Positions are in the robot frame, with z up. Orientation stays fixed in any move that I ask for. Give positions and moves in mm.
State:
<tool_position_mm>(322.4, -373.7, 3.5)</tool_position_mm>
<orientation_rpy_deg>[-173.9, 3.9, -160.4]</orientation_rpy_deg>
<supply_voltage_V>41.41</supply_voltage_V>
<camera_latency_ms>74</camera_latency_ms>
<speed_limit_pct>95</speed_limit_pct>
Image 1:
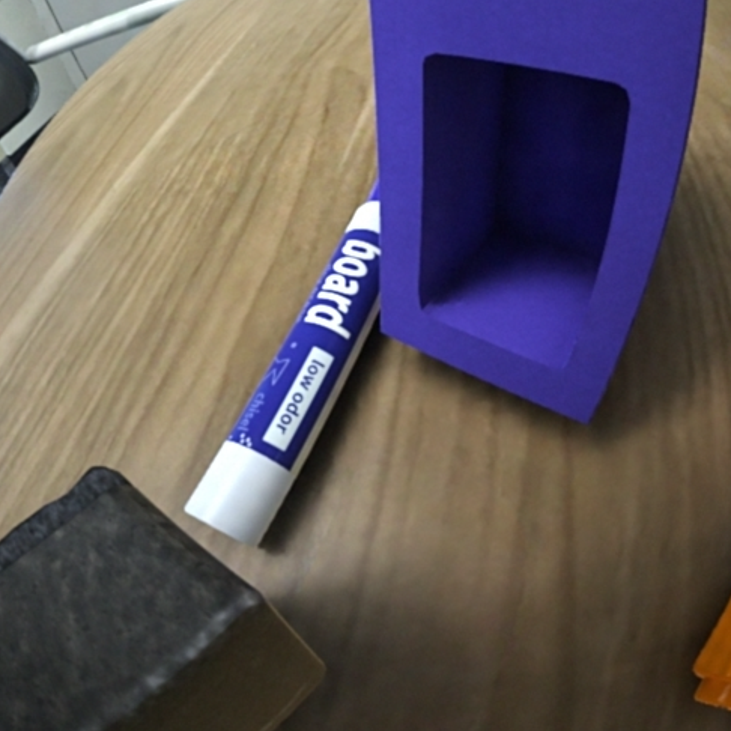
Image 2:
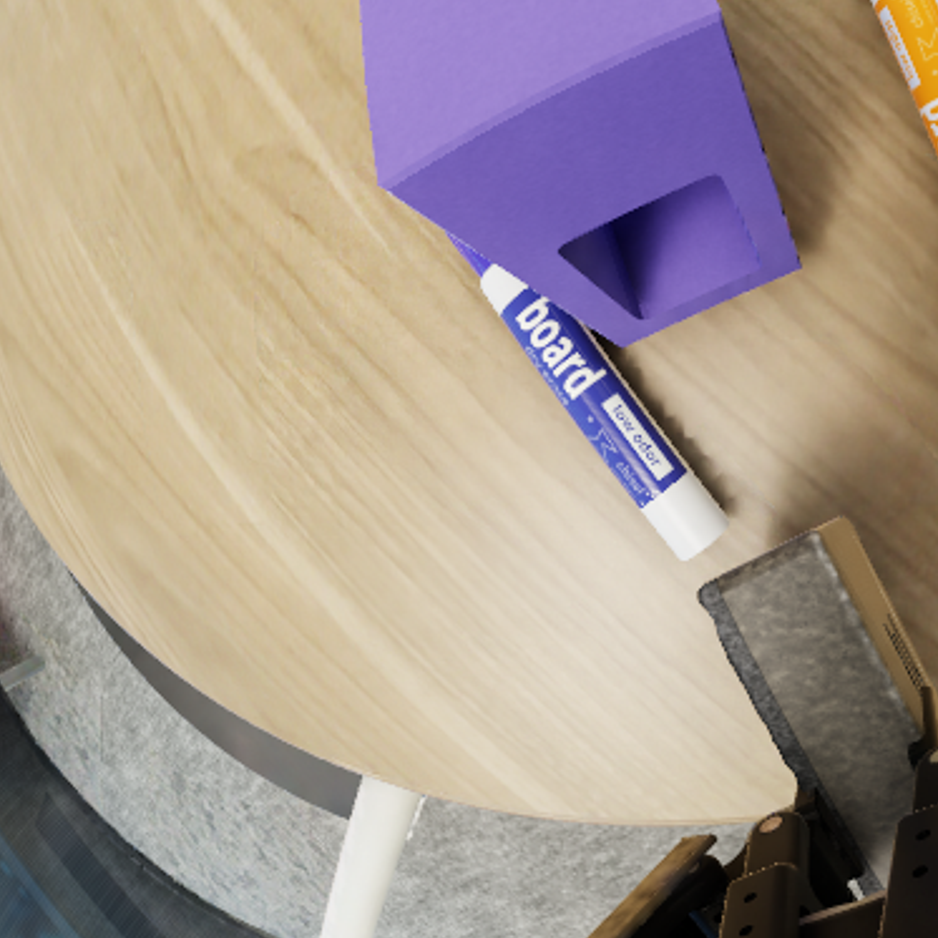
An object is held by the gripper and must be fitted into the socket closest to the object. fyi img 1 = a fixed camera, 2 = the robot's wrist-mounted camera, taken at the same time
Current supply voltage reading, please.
41.41 V
